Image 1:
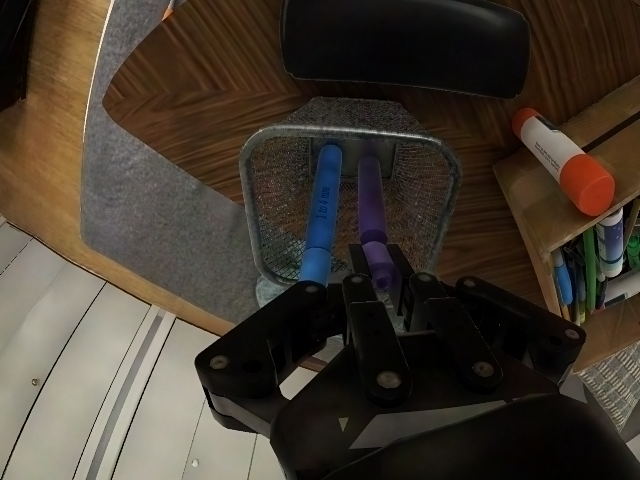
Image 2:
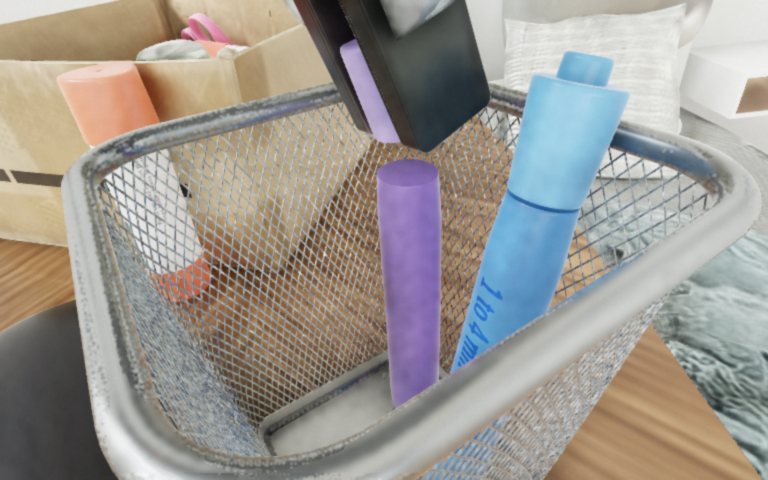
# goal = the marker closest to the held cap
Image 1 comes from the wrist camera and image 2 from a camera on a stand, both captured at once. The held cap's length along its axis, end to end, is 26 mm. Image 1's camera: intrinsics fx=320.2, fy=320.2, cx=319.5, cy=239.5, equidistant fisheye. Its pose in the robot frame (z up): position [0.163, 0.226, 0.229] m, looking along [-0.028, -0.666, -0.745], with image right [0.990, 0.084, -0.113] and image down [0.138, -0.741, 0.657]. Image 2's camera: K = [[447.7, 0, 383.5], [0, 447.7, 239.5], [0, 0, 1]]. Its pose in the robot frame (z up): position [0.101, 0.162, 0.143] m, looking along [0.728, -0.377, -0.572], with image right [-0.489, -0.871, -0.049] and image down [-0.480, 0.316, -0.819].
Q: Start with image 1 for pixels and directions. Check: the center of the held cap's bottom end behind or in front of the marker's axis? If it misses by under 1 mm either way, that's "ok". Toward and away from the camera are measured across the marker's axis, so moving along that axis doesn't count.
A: ok
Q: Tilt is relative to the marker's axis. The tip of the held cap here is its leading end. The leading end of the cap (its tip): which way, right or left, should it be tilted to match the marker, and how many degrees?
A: Right, 9°
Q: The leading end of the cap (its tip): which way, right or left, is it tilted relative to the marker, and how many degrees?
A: Left, 9°
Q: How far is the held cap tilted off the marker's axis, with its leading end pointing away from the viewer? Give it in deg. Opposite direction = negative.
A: 10
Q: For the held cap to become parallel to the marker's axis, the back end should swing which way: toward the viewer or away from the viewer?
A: Away
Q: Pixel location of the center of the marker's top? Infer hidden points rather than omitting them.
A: (373, 239)
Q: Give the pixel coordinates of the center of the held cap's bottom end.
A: (373, 253)
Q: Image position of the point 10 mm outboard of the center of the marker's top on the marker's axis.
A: (373, 252)
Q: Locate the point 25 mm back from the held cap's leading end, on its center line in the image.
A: (381, 281)
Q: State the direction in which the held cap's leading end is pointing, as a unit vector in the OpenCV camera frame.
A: [-0.03, -0.50, 0.86]
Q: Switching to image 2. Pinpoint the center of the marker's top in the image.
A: (407, 171)
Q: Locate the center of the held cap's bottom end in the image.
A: (406, 128)
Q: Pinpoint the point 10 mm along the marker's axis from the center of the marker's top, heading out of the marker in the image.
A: (406, 133)
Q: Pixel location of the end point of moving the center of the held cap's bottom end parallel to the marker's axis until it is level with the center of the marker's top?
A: (407, 172)
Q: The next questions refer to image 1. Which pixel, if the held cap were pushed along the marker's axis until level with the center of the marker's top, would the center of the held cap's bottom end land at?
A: (372, 239)
